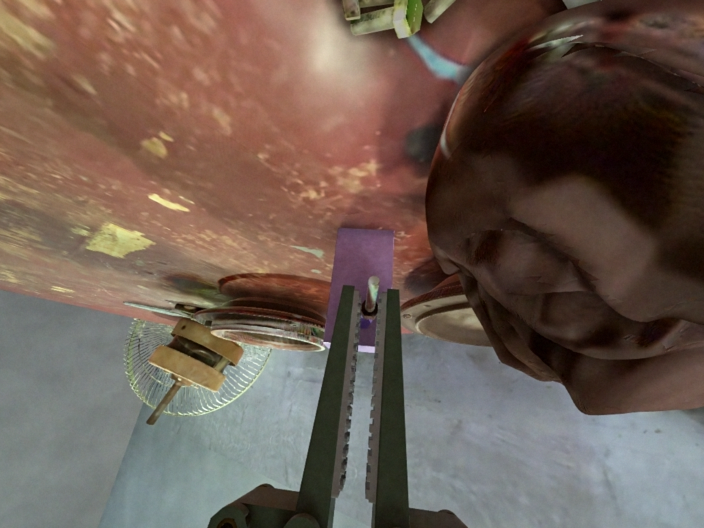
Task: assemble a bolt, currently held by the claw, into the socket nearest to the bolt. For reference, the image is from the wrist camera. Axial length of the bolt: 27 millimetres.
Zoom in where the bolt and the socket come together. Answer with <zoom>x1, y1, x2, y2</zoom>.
<zoom>310, 270, 410, 370</zoom>
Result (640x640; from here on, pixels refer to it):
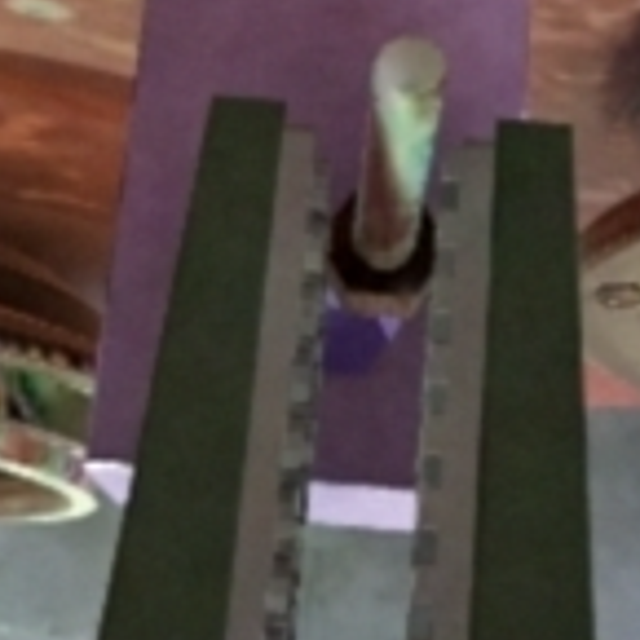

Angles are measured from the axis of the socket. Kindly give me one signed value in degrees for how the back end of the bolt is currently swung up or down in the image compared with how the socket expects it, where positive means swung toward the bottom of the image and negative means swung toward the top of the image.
-10°

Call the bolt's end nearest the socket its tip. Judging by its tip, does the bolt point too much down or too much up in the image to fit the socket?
down

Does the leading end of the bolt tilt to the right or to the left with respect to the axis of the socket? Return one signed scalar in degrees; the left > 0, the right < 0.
3

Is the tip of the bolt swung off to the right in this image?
No.

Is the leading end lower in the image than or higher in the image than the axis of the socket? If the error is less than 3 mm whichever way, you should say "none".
none

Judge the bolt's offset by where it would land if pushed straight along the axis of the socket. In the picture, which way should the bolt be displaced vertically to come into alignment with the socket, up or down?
Up

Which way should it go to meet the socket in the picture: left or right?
Left

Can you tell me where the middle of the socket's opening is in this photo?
x=338, y=319

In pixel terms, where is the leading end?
x=380, y=265

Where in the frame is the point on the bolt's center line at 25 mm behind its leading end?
x=395, y=81

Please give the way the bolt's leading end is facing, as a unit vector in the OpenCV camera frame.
[0.01, 0.57, 0.82]

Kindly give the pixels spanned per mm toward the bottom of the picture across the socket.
12.0

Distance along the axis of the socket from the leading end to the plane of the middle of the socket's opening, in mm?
Can't tell exactly from nearly end-on: about 19 to 35 mm. A side view would help.

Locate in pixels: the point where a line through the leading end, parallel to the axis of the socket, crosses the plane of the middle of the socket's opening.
x=382, y=345
